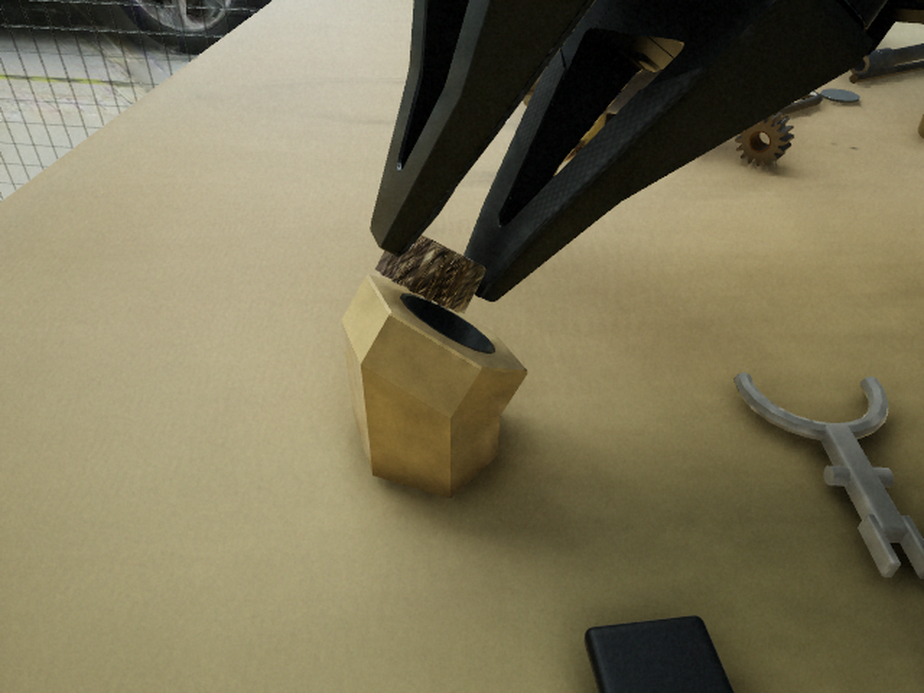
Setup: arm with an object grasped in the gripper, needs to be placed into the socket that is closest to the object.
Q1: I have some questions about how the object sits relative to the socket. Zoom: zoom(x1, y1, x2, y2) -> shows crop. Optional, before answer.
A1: zoom(310, 120, 630, 440)
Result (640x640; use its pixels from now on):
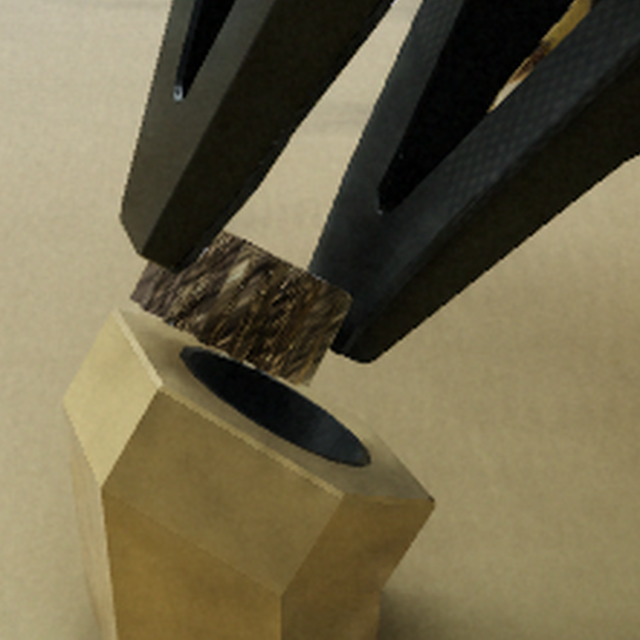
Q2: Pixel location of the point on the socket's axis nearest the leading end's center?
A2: (292, 378)
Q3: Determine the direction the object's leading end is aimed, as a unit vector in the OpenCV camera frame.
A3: [-0.45, 0.88, 0.13]
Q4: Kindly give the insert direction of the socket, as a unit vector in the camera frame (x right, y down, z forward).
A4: [-0.51, 0.83, 0.24]
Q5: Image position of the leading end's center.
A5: (219, 342)
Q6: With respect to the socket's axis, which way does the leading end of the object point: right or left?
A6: right
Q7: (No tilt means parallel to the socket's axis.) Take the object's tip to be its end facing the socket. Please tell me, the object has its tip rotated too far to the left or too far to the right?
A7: Too far to the right.
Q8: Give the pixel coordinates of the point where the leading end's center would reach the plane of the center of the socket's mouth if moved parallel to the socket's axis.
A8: (203, 369)
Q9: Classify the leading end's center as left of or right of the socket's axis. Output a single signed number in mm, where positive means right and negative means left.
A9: -8.7
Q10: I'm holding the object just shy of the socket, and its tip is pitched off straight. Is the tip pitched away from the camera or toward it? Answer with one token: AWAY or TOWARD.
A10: TOWARD
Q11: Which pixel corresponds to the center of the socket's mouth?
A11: (276, 405)
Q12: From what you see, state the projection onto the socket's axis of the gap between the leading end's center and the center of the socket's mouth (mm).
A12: 3.4 mm
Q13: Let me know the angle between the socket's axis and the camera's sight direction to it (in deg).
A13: 77°
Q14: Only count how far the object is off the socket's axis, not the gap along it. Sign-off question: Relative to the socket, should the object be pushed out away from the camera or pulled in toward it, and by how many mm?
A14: Out away from the camera, 3.0 mm
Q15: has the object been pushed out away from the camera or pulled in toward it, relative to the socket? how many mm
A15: pulled in toward the camera, 3.0 mm
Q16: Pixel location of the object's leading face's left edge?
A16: (130, 296)
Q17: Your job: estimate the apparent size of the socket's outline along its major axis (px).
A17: 199 px
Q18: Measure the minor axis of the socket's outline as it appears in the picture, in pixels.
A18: 44 px
